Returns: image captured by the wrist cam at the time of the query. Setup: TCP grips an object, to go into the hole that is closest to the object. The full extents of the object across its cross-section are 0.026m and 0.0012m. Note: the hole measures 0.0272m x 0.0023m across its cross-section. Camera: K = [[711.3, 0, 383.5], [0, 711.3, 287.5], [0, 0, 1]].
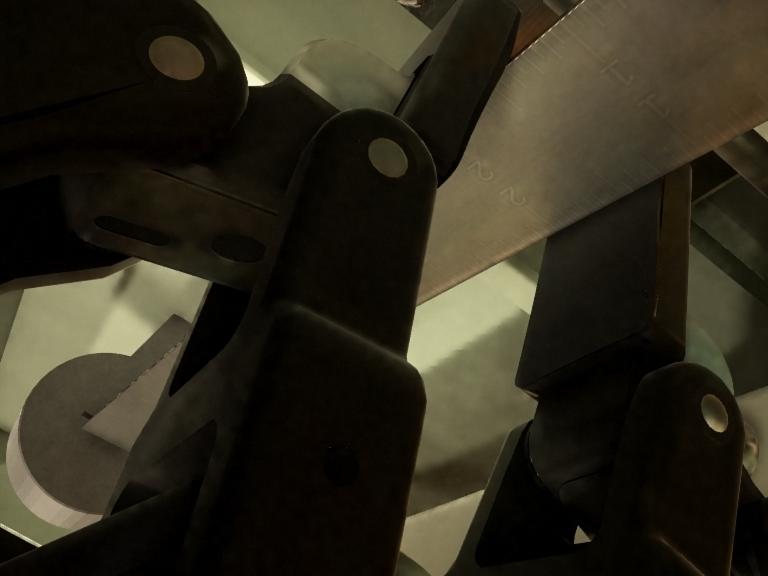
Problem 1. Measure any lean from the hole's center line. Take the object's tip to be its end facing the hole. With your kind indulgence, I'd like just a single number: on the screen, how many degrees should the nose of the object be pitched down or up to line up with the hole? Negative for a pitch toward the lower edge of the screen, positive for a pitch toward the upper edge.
-7°

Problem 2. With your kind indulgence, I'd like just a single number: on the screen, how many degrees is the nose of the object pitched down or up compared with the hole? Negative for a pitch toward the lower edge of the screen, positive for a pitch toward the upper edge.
+7°

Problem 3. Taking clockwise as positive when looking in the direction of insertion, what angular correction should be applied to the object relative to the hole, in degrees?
6°

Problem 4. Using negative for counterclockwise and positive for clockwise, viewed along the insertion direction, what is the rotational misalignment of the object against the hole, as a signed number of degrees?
-6°

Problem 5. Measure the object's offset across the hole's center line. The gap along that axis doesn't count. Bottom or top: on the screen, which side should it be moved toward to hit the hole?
top

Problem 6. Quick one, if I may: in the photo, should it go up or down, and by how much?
Up, 6.6 mm

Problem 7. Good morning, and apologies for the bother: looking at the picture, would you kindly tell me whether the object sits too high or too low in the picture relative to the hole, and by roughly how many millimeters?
Too low, by 6.6 mm

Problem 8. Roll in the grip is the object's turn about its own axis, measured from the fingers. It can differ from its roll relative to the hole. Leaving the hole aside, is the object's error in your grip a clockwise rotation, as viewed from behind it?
No

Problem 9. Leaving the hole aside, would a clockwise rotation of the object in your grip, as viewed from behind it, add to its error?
No

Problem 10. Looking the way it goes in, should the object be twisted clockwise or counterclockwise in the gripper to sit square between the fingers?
It should be twisted clockwise in the gripper.
